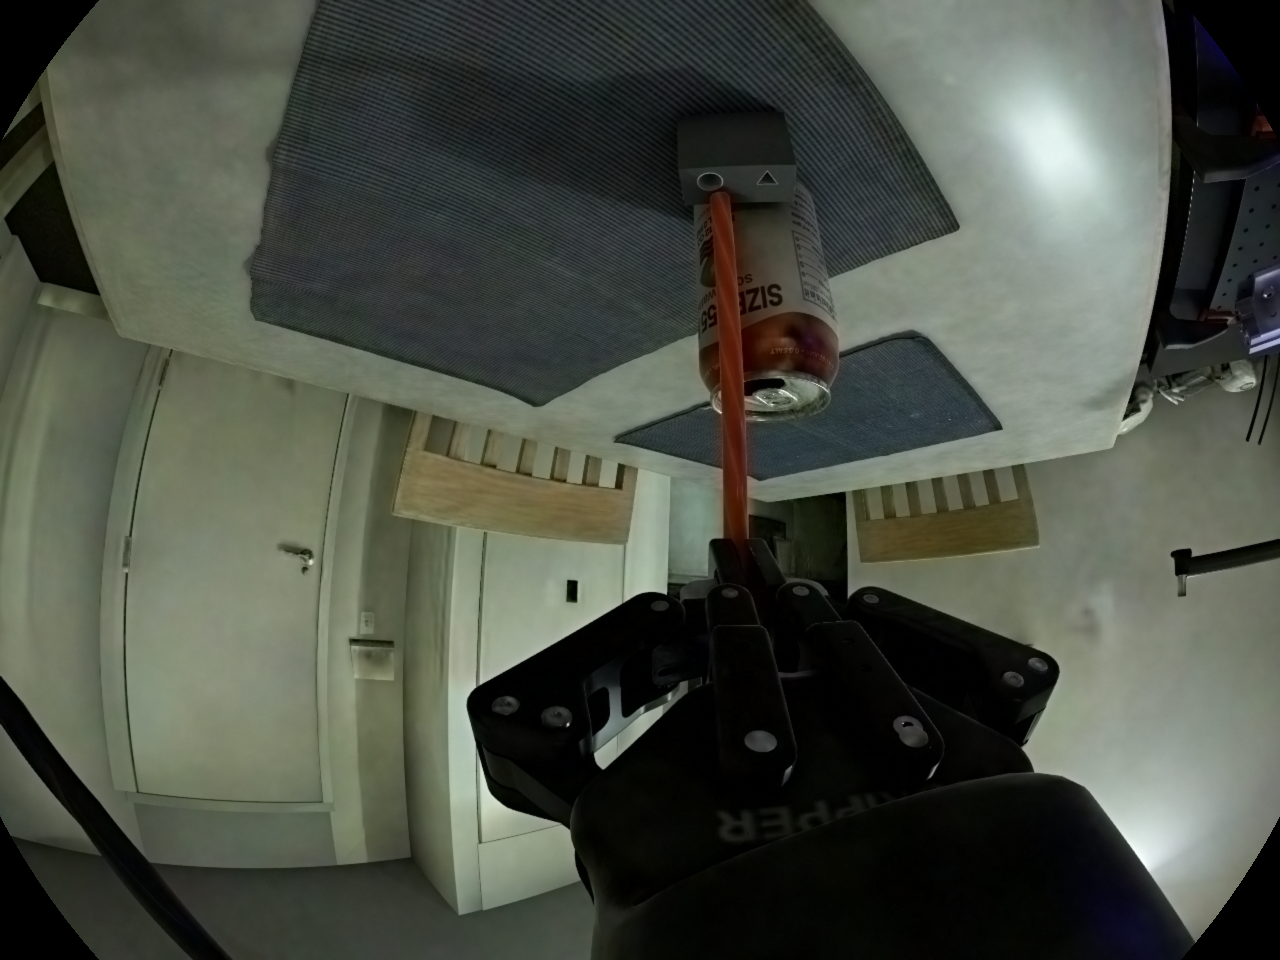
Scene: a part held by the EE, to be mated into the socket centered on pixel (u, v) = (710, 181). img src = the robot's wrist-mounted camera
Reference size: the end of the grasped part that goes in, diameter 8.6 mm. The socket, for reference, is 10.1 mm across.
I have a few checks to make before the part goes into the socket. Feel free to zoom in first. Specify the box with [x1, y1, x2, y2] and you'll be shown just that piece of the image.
[670, 140, 770, 240]
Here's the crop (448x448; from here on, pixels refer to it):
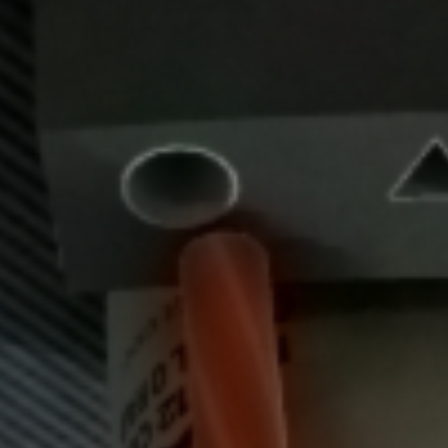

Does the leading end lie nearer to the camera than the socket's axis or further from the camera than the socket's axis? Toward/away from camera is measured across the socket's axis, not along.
Further

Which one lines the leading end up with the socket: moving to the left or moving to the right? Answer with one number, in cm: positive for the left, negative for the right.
0.37

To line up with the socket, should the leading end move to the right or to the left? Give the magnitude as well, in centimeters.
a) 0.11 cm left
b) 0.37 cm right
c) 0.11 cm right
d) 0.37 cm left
d

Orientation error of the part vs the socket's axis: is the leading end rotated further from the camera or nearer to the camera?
Nearer

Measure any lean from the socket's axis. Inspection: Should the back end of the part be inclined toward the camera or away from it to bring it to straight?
The back end should be inclined 5° toward the camera.

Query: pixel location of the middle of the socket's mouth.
[179, 187]

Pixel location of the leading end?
[223, 257]

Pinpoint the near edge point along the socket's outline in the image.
[176, 149]

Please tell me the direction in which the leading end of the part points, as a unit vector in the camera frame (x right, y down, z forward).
[0.01, -0.99, 0.15]

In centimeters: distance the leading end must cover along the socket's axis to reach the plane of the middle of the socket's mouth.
0.20 cm

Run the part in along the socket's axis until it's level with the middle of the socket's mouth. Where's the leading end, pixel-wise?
[222, 244]
